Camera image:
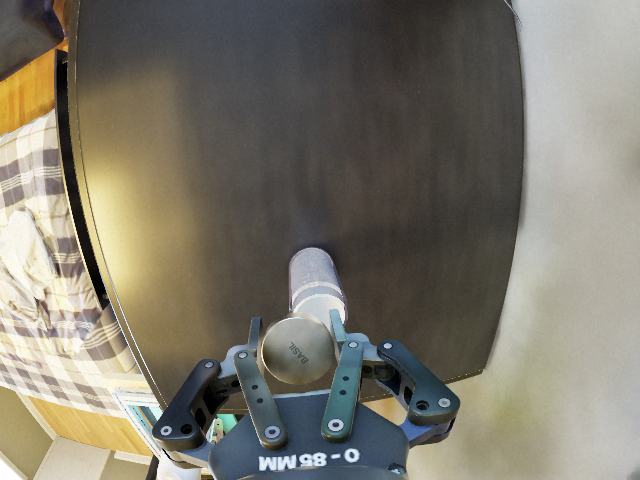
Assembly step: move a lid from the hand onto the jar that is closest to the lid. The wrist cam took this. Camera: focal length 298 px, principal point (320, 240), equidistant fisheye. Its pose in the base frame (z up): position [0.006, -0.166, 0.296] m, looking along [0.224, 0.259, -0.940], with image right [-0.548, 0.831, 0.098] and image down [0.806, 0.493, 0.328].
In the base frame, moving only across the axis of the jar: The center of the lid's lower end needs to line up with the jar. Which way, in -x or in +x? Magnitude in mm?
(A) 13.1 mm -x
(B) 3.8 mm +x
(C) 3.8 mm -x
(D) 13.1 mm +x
A
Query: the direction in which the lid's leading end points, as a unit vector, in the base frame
[0.28, 0.20, -0.94]
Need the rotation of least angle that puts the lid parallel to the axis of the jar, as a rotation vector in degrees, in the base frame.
[-12, 16, 0]
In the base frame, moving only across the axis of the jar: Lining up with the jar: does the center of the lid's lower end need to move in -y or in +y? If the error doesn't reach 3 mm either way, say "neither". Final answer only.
+y
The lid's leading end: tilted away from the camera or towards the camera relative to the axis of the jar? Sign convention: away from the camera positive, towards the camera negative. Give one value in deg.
20
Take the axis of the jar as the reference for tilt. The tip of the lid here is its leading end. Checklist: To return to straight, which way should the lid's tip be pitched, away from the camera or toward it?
The tip should be pitched 20° toward the camera.
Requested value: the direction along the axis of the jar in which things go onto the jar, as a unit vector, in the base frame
[0.00, 0.00, -1.00]
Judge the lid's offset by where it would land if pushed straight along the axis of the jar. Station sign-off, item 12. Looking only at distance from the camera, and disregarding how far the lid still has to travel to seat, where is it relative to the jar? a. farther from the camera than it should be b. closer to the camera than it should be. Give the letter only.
a
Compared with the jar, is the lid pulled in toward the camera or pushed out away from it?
Pushed out
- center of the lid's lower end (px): (297, 345)
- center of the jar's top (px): (318, 308)
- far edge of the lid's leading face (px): (301, 376)
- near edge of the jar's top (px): (316, 283)
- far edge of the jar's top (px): (320, 331)
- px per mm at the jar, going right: 1.4
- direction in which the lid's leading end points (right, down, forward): [-0.07, 0.01, 1.00]
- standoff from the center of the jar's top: 35.9 mm
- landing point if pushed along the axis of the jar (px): (295, 314)
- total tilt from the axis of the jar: 20°
